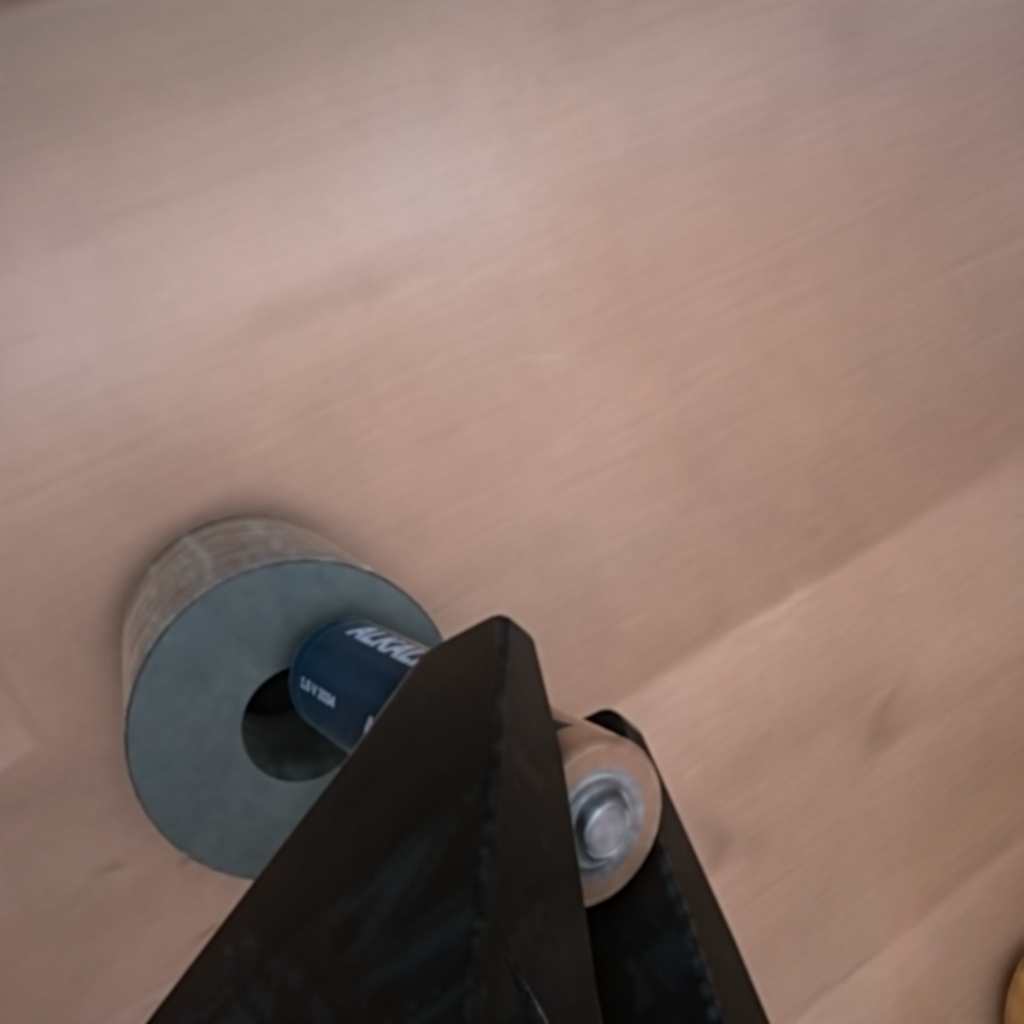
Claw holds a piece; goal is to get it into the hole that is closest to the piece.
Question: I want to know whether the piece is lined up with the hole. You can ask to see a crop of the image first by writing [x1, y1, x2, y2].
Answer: [120, 470, 540, 890]
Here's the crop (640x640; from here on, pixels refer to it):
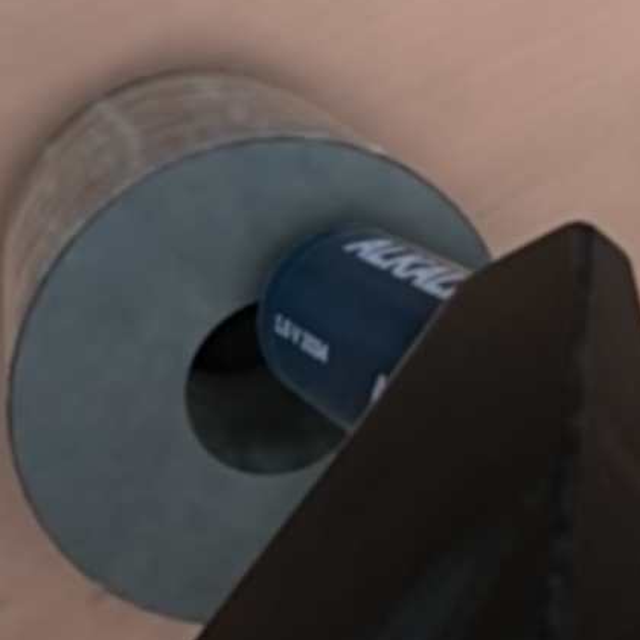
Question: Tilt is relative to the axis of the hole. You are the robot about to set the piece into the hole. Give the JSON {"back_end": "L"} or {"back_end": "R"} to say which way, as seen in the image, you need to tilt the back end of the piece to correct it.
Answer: {"back_end": "L"}
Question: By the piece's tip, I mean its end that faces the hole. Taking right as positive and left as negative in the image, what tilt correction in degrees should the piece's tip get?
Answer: 12°
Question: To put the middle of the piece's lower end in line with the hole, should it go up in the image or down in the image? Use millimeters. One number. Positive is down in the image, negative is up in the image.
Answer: 7
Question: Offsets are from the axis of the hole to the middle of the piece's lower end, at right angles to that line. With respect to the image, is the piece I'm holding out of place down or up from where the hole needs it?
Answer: up
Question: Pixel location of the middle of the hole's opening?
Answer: [278, 386]
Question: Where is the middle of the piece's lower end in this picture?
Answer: [339, 309]
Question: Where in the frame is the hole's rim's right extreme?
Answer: [368, 375]
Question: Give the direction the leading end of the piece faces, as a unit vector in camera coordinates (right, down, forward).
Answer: [-0.57, -0.11, 0.82]
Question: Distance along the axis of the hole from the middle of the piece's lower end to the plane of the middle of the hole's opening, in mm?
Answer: 4 mm
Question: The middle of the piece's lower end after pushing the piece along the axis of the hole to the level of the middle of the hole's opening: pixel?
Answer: [330, 298]
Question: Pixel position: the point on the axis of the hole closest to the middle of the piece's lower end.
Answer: [286, 400]
